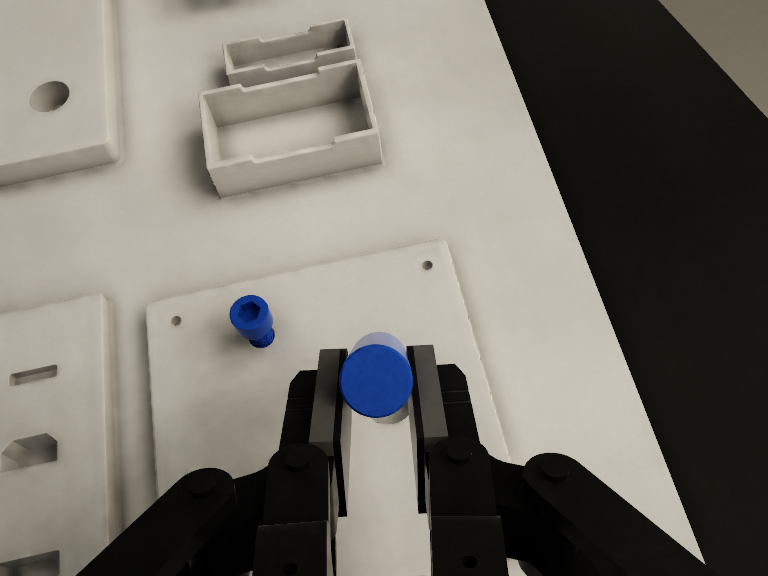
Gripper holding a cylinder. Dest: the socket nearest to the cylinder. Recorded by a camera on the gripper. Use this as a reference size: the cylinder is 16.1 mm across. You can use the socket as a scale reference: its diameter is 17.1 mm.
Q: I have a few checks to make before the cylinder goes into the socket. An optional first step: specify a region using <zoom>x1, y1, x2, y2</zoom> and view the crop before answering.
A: <zoom>220, 120, 560, 460</zoom>
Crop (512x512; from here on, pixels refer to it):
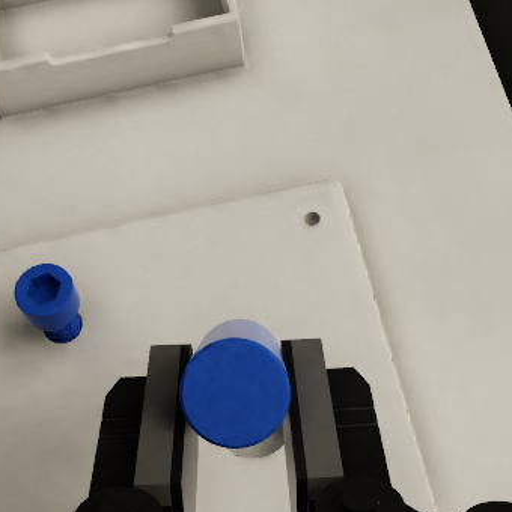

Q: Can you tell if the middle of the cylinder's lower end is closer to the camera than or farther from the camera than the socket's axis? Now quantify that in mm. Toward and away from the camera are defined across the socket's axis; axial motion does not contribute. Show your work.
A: Lower end at (239, 361), socket at (253, 419)
Gap along the axis ≈ 35.9 mm
Pushed straight in, it lands at (253, 426)
Its miss has a component of 6.9 px closer to the camera
Scale that way ≈ 4.41 px/mm
Offset = 6.9 / 4.41 = 1.6 mm
Answer: Closer, 1.6 mm

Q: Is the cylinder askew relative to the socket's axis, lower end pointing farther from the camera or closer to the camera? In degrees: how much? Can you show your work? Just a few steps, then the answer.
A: Lower end at (239, 361)
30 mm back along its center line: (236, 379)
If it were straight, that would be at (224, 291)
The difference has a component of 79.4 px closer to the camera
At about 5.6 px/mm, that's 79.4 / 5.6 = 14.2 mm
Its top leans asin(14.2 / 30) = 28° that way, so its lower end points farther from the camera
Answer: Farther, 28 degrees
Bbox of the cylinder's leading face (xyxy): [196, 318, 282, 404]
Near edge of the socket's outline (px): (261, 457)
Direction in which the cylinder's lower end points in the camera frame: [0.01, 0.00, 1.00]
